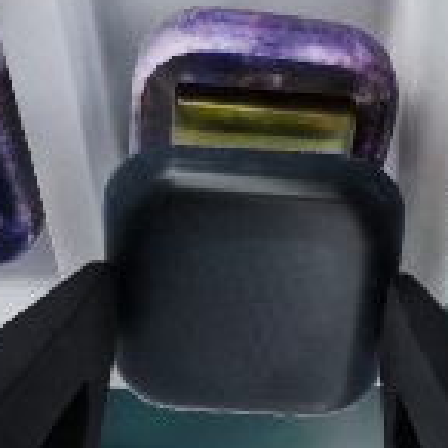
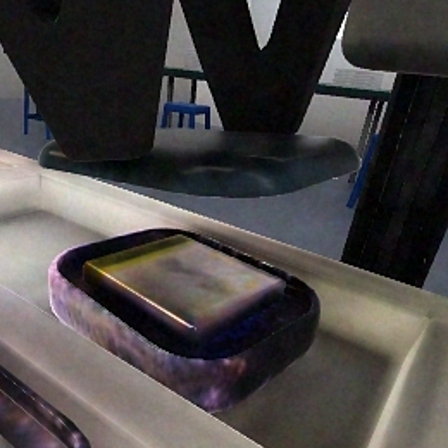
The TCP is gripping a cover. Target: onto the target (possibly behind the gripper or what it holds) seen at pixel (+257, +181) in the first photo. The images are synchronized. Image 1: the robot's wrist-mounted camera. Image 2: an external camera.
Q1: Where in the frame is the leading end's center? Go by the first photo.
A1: (251, 287)
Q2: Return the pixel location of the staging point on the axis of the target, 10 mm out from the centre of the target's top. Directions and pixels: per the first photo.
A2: (254, 232)
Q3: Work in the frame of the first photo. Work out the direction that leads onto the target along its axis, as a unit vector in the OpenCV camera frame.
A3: [0.01, -0.59, 0.81]
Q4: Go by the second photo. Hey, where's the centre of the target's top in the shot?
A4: (185, 268)
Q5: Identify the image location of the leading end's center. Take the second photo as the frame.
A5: (195, 163)
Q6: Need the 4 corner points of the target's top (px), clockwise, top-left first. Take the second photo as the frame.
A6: (79, 259), (180, 230), (290, 277), (194, 330)
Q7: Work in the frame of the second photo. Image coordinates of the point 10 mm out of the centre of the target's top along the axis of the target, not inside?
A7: (190, 218)
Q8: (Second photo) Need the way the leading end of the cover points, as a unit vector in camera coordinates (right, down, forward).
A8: [0.00, 0.90, 0.44]
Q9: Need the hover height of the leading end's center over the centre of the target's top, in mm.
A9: 19
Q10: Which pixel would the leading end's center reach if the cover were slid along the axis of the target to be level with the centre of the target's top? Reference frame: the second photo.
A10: (186, 268)
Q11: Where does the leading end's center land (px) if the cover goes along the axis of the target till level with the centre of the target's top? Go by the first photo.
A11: (258, 181)
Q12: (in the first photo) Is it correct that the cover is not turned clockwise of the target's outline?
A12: Yes
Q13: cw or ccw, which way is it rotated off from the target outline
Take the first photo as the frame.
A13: ccw
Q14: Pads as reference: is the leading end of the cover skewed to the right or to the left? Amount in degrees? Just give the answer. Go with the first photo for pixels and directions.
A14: 0°
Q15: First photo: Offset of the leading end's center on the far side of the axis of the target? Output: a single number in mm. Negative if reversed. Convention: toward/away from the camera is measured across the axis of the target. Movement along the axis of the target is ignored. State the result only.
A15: 0
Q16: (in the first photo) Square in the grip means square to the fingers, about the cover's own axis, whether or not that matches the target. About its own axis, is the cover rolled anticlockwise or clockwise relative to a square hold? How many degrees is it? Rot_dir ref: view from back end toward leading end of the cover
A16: 1° clockwise
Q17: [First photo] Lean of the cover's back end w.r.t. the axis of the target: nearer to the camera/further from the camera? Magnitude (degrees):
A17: 6° nearer
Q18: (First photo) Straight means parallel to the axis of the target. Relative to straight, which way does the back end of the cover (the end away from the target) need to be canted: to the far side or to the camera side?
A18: Far side
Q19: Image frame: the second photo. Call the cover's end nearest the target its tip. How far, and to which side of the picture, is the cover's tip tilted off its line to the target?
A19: 5° to the right
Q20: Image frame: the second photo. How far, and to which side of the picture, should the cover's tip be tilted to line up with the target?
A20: 5° to the left
